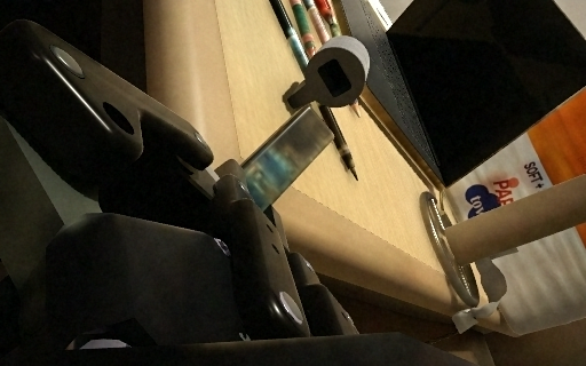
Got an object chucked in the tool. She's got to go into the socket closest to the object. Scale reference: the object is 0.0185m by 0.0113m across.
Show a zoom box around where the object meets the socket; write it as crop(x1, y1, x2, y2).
crop(240, 30, 430, 220)
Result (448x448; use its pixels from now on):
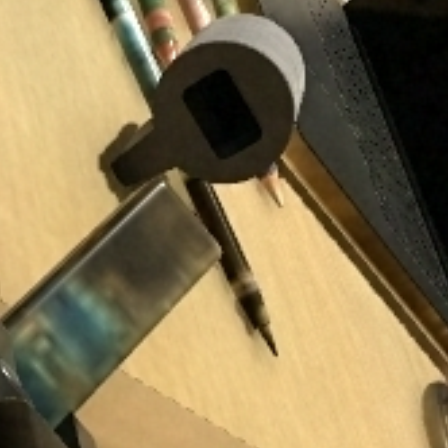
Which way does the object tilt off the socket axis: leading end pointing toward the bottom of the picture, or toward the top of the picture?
up
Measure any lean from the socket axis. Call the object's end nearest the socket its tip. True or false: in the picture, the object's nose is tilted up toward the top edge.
True
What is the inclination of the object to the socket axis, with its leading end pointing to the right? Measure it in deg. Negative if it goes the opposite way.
25.9
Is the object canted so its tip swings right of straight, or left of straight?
Right
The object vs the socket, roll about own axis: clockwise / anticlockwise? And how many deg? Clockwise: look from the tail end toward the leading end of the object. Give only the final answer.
8.6° anticlockwise
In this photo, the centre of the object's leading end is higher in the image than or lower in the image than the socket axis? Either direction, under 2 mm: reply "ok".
ok
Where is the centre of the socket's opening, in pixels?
(222, 114)
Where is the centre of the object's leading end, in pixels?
(180, 220)
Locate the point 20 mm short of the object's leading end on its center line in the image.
(113, 288)
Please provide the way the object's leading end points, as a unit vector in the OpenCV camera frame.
[0.60, -0.64, 0.48]
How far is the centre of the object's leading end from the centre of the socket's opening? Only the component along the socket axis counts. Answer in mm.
Unclear from nearly end-on: roughly 63 to 91 mm. A look from the side would help.
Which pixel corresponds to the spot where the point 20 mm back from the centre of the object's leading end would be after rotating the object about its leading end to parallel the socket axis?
(160, 259)
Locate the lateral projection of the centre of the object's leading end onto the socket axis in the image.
(165, 219)
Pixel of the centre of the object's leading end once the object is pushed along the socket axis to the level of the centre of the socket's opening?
(232, 115)
